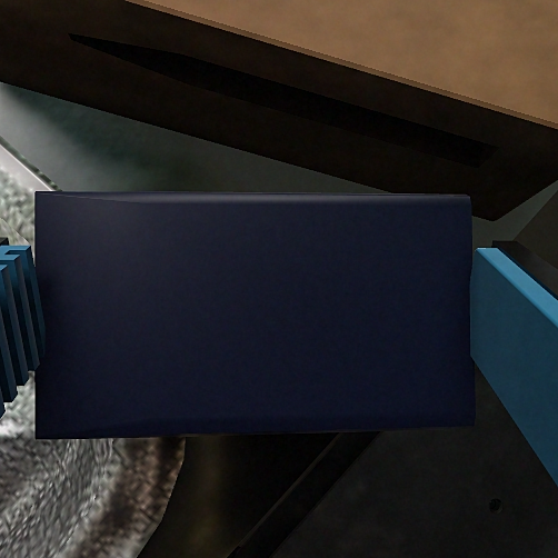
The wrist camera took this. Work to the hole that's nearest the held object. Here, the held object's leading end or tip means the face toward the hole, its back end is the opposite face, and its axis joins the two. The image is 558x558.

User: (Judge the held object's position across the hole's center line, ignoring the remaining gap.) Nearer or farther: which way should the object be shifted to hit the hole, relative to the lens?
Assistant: Farther

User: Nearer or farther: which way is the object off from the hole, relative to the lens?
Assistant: Nearer

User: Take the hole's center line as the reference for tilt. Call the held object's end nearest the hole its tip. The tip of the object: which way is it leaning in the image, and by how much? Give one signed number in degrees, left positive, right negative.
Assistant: 16°

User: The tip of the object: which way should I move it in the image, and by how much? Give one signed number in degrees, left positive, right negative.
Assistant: -16°

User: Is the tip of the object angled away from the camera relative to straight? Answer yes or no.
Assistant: no

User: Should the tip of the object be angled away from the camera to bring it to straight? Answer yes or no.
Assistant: yes

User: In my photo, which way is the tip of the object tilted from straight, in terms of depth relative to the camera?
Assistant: Toward the camera
